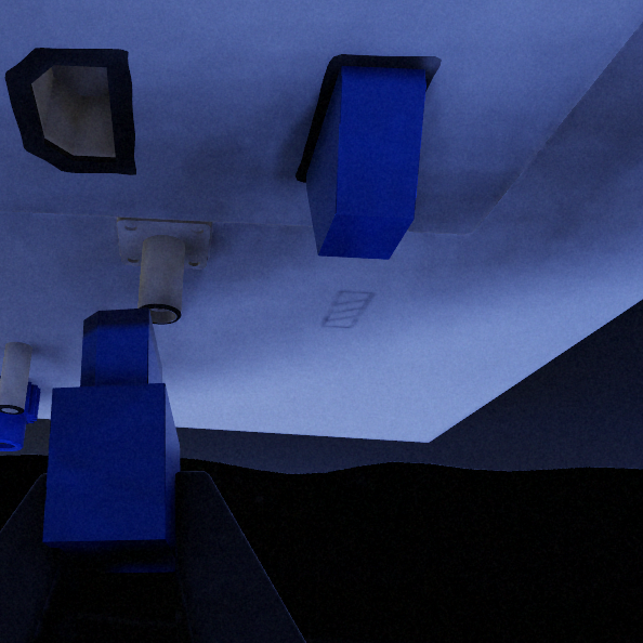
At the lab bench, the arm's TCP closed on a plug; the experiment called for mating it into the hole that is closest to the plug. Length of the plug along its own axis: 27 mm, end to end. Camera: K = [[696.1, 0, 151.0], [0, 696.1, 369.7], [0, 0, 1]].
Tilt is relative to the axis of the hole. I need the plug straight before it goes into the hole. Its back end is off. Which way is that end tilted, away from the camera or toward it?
Toward the camera.

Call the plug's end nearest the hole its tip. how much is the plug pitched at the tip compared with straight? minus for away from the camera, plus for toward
-5°

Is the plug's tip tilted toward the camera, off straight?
No.

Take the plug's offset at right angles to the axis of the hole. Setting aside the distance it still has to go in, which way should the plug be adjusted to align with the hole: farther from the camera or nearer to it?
Nearer

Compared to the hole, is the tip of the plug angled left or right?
Left.

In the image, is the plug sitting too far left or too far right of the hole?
Right
